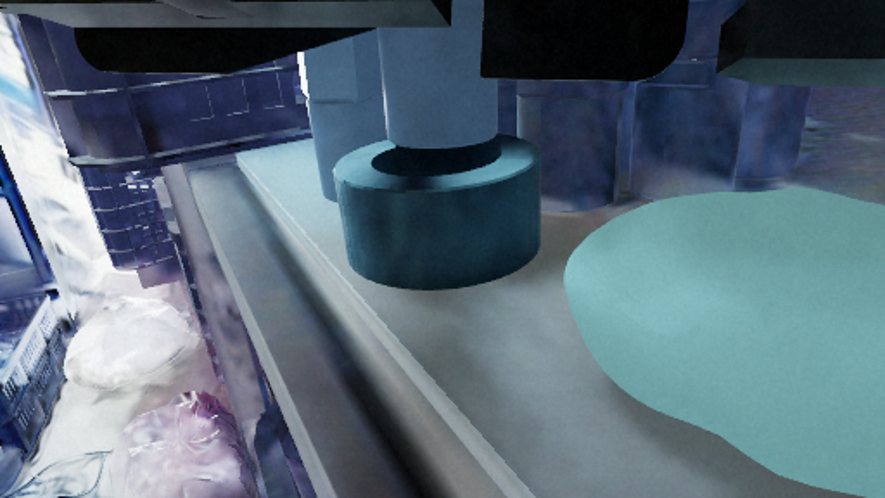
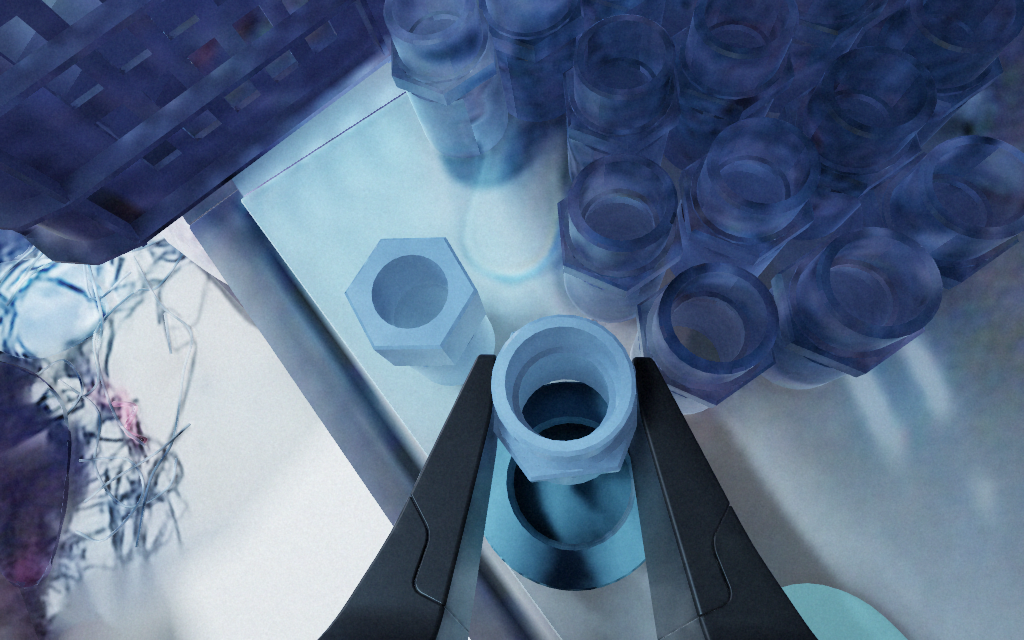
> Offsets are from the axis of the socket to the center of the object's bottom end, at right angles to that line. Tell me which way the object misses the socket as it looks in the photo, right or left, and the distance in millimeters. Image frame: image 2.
Left, 0.8 millimeters

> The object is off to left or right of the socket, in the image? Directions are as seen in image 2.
Left

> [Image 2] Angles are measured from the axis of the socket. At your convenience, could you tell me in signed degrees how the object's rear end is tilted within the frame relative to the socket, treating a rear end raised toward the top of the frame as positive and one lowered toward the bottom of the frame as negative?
+2°

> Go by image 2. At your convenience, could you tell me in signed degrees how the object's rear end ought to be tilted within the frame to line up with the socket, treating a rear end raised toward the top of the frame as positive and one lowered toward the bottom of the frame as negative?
-2°

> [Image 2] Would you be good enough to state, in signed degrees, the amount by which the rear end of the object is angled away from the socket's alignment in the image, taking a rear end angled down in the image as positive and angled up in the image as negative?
-2°

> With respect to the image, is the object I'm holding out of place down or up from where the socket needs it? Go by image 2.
up
